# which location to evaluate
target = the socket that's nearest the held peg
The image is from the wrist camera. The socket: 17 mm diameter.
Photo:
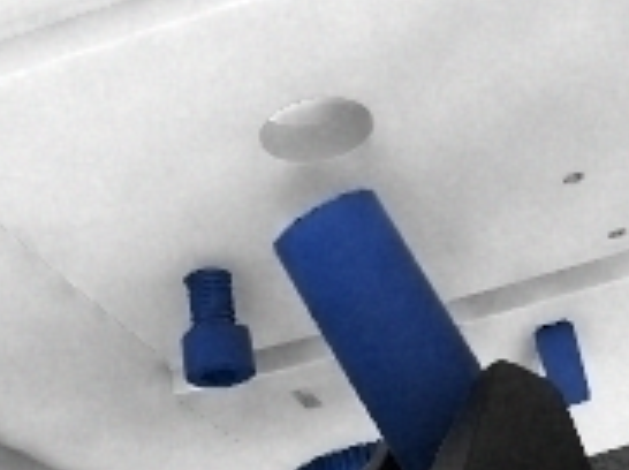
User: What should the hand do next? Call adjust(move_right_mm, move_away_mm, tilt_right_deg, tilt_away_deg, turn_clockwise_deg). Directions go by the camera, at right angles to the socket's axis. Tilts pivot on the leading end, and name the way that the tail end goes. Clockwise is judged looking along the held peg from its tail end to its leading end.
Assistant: adjust(1.3, 5.9, -19, -14, 0)
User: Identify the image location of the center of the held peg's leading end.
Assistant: [322, 218]
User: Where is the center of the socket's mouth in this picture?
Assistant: [317, 132]
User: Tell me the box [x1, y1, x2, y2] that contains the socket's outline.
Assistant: [260, 98, 373, 163]
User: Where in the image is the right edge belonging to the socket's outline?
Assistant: [373, 122]
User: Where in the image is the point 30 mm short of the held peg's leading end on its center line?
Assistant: [436, 409]
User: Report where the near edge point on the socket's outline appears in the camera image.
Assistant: [311, 100]
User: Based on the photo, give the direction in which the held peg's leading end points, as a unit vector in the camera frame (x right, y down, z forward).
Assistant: [-0.51, -0.81, 0.29]
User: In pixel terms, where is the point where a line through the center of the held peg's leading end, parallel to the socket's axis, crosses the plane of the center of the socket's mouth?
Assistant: [304, 112]
